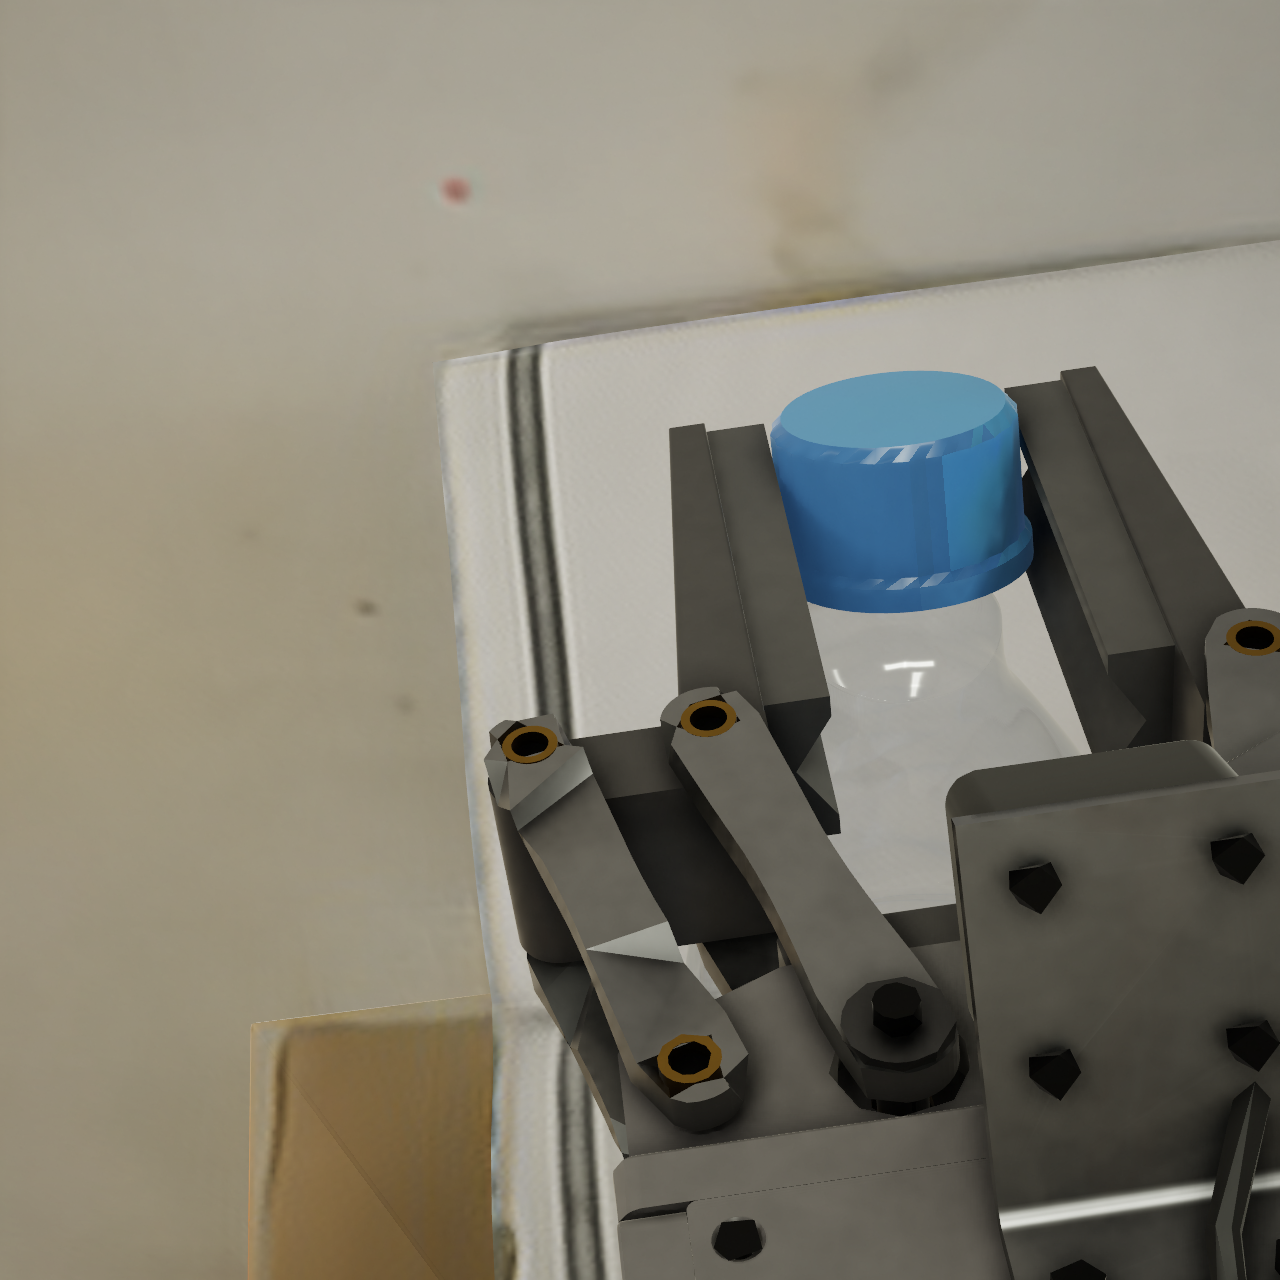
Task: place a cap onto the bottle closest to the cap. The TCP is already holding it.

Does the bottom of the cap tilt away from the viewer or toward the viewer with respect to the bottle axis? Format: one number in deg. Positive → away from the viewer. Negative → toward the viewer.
-22

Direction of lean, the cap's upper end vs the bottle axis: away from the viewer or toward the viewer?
Away

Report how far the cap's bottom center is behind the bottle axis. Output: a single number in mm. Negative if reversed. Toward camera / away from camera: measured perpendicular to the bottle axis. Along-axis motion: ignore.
+4.8

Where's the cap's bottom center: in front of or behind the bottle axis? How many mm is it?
Behind, 4.8 mm

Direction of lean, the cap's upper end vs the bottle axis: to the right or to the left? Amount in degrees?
0°

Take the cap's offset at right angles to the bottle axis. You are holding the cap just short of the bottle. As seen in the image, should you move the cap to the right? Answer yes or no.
No

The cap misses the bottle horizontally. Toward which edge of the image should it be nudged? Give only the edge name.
left
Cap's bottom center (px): (905, 560)
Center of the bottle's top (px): (900, 624)
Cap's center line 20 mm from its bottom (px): (892, 414)
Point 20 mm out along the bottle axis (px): (891, 512)
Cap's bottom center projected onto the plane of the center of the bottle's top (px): (907, 596)
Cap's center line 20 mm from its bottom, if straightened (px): (896, 445)
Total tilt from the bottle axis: 22°
